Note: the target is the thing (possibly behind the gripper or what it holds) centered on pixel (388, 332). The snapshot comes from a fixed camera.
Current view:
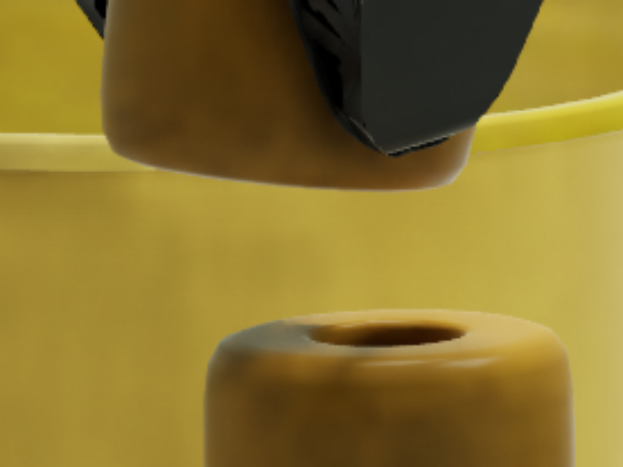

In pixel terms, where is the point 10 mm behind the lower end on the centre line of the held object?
[295, 39]

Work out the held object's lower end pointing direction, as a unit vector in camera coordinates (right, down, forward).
[-0.11, 0.99, 0.07]

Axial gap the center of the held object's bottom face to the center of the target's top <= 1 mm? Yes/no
No

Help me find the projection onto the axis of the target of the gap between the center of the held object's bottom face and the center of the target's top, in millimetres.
12.9 mm

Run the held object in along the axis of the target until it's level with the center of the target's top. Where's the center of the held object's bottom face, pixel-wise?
[286, 342]

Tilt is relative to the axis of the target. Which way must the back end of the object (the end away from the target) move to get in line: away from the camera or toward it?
Toward it

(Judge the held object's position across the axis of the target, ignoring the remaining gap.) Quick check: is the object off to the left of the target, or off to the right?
It's off to the left.

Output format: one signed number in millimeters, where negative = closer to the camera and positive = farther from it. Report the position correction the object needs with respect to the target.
3.1

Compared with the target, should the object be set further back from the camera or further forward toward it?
Further back

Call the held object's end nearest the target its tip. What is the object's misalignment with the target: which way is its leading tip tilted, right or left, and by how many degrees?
Left, 7 degrees

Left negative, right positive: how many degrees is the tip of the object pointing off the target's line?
-7°
